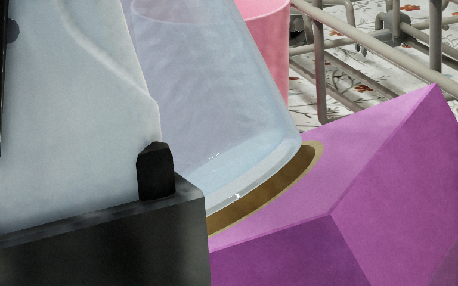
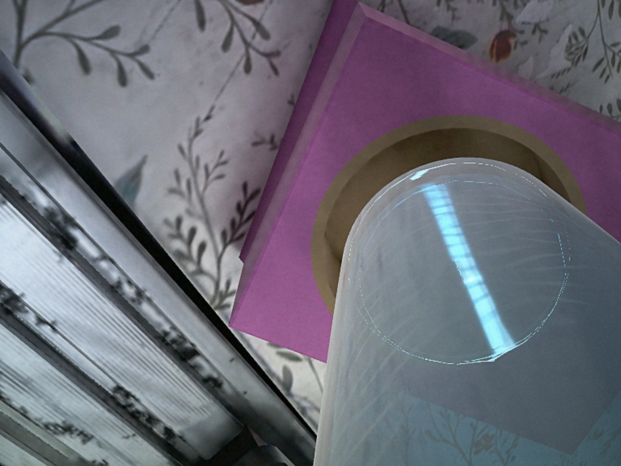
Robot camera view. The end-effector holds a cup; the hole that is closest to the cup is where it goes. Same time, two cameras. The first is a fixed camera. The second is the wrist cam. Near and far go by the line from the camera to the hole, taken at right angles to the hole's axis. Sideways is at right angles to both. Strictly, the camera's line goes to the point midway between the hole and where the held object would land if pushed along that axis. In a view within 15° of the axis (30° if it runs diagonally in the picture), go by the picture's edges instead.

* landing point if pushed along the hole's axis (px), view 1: [234, 196]
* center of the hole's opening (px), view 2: [448, 250]
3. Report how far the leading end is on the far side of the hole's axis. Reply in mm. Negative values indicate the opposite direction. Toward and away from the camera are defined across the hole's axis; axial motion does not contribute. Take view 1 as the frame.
-3.4
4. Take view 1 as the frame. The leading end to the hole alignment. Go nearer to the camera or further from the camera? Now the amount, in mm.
further, 3.4 mm
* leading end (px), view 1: [227, 184]
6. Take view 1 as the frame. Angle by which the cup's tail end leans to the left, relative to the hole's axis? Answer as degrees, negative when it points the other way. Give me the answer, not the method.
+1
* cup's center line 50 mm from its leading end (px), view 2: [496, 365]
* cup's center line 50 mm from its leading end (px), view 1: [159, 71]
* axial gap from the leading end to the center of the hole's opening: 5.4 mm
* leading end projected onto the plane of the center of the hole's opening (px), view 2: [454, 260]
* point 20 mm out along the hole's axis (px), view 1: [204, 152]
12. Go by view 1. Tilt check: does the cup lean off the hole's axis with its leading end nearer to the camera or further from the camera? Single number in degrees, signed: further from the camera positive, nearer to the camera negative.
-1
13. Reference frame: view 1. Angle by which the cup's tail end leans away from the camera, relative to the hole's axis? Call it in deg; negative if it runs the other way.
+1
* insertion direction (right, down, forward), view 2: [0.02, -0.40, 0.92]
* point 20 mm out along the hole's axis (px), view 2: [461, 282]
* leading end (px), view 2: [457, 268]
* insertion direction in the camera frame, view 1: [0.50, 0.85, 0.20]
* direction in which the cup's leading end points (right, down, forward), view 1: [0.51, 0.84, 0.18]
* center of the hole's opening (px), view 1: [230, 196]
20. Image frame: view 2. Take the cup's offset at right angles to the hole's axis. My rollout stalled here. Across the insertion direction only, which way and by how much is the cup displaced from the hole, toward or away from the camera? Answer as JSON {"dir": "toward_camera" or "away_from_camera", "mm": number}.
{"dir": "away_from_camera", "mm": 3.6}
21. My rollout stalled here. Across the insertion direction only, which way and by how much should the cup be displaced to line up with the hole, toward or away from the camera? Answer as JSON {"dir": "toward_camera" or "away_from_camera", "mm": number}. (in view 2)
{"dir": "toward_camera", "mm": 3.6}
